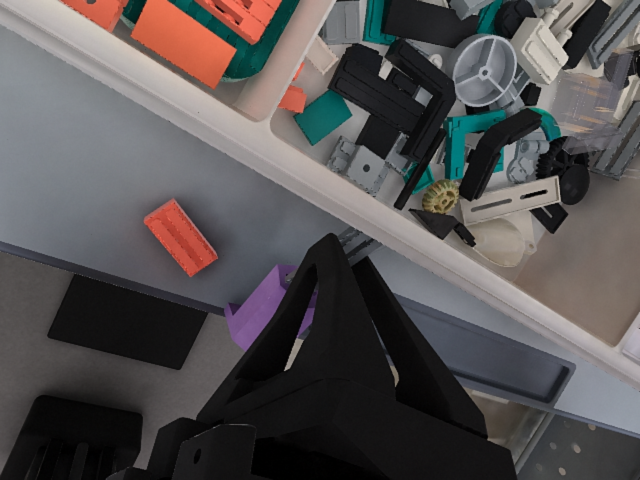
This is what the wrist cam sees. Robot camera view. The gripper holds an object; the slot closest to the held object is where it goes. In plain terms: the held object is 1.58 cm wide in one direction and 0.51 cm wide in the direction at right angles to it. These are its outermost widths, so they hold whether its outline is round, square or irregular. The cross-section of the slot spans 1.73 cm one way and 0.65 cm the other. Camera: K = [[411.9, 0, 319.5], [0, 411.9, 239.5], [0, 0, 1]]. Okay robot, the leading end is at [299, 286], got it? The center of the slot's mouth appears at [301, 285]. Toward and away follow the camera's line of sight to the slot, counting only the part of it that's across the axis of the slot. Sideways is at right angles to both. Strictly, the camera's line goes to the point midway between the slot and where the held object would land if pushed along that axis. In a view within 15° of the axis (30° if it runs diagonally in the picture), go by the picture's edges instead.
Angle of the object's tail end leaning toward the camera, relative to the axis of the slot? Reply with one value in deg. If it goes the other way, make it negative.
12
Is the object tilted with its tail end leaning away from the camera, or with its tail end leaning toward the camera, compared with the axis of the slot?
Toward
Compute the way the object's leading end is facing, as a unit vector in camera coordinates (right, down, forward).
[-0.64, 0.52, 0.56]
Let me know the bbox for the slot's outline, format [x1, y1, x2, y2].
[286, 273, 316, 295]
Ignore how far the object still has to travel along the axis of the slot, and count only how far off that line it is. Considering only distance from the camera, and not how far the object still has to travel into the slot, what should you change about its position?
Move it farther from the camera
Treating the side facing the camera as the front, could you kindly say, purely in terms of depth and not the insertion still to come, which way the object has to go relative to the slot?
Toward the back
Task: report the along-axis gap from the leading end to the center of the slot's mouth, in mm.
1 mm
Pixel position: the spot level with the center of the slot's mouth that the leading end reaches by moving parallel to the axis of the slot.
[297, 288]
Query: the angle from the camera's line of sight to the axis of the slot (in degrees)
62 degrees
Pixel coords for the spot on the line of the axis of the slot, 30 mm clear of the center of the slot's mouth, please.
[343, 239]
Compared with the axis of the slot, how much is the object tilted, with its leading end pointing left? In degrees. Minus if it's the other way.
9
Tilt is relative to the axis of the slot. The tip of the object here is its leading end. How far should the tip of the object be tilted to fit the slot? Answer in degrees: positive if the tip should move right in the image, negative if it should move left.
+9°
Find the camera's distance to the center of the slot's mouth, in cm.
18.9 cm
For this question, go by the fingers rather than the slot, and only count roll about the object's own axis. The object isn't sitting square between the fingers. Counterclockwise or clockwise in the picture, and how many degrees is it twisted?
Counterclockwise, 11°
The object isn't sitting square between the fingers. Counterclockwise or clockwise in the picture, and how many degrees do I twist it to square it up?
Clockwise, 11°
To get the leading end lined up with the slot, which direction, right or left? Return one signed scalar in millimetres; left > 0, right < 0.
-1
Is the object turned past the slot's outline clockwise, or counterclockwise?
counterclockwise
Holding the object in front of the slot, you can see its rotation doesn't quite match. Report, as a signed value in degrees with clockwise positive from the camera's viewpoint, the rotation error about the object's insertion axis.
-10 degrees
